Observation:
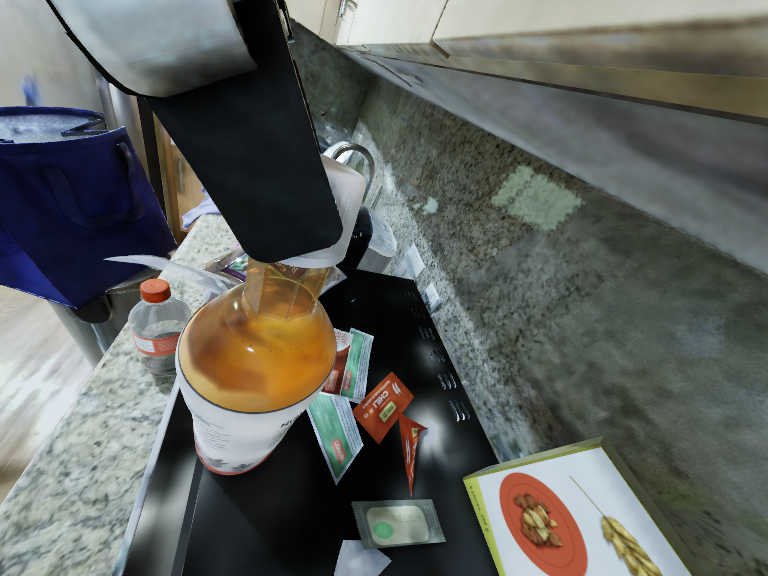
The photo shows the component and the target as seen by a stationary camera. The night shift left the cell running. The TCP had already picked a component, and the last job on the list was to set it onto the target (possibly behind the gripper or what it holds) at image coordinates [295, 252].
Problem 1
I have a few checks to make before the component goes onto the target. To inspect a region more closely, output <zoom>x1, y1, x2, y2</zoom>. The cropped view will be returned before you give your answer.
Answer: <zoom>200, 150, 380, 330</zoom>
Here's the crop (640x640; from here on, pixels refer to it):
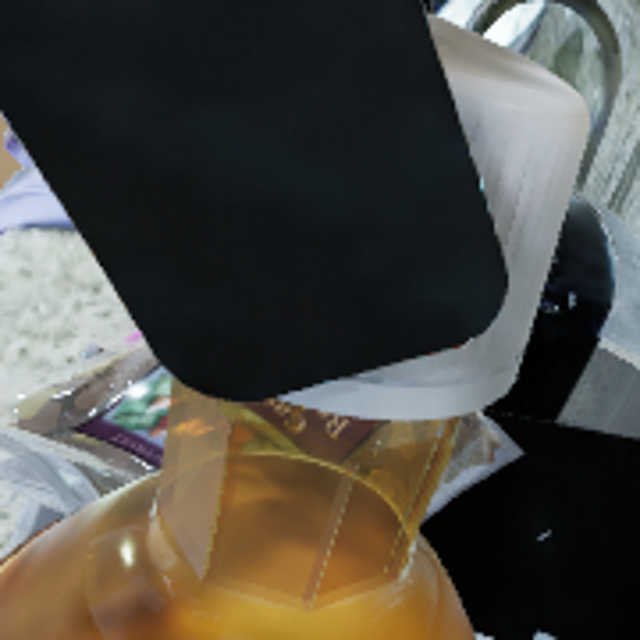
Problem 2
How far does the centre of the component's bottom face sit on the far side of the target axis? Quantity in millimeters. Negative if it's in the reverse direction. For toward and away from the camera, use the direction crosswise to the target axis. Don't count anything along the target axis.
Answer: +0.6
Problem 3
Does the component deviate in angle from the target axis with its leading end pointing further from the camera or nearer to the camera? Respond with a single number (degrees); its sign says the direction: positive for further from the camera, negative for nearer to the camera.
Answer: -8.1
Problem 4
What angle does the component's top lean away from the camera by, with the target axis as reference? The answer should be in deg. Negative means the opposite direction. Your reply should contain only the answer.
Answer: +8.1
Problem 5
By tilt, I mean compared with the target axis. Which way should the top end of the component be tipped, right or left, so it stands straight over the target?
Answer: It should be tipped right.
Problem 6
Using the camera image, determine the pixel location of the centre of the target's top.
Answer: (340, 365)
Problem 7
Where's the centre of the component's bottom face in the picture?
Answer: (350, 323)
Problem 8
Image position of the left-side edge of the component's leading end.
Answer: (153, 276)
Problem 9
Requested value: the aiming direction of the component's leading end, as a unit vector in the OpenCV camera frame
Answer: [-0.34, 0.78, 0.52]
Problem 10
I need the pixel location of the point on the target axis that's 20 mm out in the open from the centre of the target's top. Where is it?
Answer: (395, 166)
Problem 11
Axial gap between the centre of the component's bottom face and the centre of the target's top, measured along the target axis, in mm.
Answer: 4.3 mm
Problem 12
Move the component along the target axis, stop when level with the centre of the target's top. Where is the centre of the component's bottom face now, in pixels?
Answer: (339, 360)
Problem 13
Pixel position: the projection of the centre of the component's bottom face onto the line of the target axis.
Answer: (350, 327)
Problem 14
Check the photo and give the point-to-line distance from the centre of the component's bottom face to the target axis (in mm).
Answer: 0.7 mm
